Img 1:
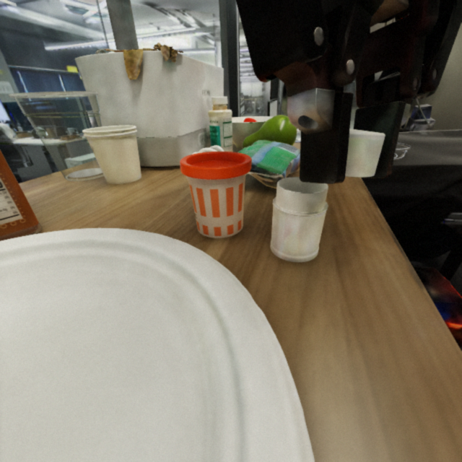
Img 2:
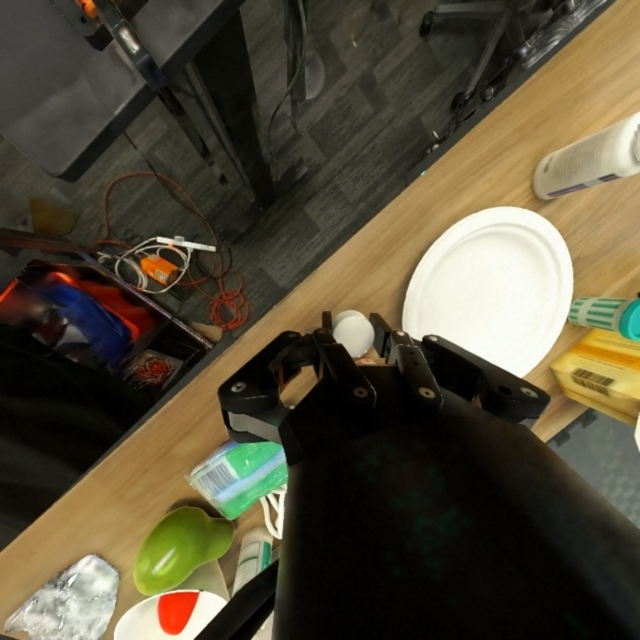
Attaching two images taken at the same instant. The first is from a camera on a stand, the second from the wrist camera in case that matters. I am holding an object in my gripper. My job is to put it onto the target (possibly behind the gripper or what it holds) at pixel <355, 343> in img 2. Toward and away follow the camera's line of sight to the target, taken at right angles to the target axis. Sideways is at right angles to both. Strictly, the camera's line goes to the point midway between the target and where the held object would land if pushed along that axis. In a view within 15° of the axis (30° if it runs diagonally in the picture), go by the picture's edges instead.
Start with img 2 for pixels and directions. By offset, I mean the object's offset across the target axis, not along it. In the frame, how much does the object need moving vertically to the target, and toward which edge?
17.1 mm, toward the bottom edge

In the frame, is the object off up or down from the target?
up

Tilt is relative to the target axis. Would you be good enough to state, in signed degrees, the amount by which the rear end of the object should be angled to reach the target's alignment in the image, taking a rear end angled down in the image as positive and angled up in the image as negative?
-3°

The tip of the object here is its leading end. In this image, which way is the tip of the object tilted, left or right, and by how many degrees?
Right, 7 degrees

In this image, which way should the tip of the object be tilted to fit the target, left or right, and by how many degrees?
Left, 7 degrees

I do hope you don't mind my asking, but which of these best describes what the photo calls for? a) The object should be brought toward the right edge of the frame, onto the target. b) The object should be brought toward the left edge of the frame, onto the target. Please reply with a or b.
a
